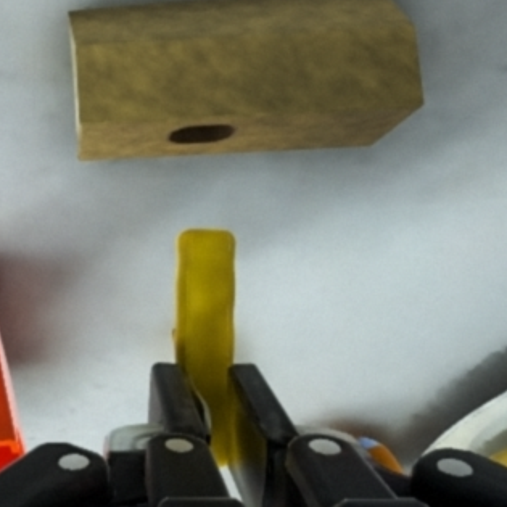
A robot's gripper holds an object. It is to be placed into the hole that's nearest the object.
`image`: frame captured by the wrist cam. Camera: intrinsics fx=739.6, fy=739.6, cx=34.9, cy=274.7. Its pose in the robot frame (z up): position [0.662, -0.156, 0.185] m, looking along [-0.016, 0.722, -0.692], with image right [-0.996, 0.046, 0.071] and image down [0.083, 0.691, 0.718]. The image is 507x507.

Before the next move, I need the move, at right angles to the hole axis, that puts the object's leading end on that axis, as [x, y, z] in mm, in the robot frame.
[1.4, -6.8, 4.8]
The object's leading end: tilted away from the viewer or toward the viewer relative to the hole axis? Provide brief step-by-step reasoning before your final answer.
If it were straight, the object would be seen about 79° from end-on
It's seen about 85° from end-on
Its rear end leans 85 - 79 = 6° away from the viewer, so its leading end points toward the viewer
Answer: toward
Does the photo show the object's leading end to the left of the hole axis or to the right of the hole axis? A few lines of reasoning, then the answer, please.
Leading end at (205, 229), hole at (201, 134)
Gap along the axis ≈ 19.6 mm
Pushed straight in, it lands at (199, 146)
Its miss has a component of 2.9 px to the left
Scale that way ≈ 4.57 px/mm
Offset = 2.9 / 4.57 = 0.6 mm
Answer: left
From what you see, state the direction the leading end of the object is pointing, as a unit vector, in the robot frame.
[-0.10, -0.68, -0.73]
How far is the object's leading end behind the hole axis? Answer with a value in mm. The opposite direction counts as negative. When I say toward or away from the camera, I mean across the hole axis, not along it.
8.4
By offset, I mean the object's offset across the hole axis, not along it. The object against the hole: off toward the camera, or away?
away
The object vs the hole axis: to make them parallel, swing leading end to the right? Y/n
no
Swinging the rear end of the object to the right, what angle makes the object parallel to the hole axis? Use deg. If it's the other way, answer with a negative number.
5
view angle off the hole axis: 72°
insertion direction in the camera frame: [-0.04, -0.99, 0.14]
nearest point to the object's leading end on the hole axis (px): (207, 221)
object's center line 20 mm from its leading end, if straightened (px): (211, 317)
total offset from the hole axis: 8.4 mm
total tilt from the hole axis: 8°
